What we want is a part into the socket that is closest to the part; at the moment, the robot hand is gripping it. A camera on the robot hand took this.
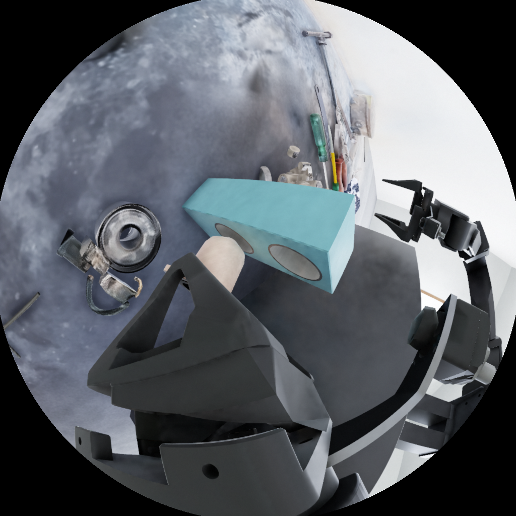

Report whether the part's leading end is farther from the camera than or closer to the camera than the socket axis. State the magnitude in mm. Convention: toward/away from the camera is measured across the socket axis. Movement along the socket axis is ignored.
Can't tell exactly from this view: somewhere between 18 mm closer and 5 mm closer. I'd look again from closer, or from another side.
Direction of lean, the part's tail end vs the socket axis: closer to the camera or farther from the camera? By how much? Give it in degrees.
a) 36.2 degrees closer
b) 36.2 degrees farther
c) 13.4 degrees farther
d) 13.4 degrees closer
d
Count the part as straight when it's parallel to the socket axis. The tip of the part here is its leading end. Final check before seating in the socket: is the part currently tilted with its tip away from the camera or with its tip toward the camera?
It is tilted with its tip 13.4° away from the camera.
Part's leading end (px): (231,241)
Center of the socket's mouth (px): (233,239)
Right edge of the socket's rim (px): (251,252)
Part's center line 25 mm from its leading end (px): (214,271)
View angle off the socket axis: 75.4 degrees
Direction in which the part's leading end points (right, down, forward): [0.38, -0.81, 0.44]
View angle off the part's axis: 63.2 degrees
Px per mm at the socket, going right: 1.3
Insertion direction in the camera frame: [0.55, -0.80, 0.25]
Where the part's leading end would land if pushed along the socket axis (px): (234,236)
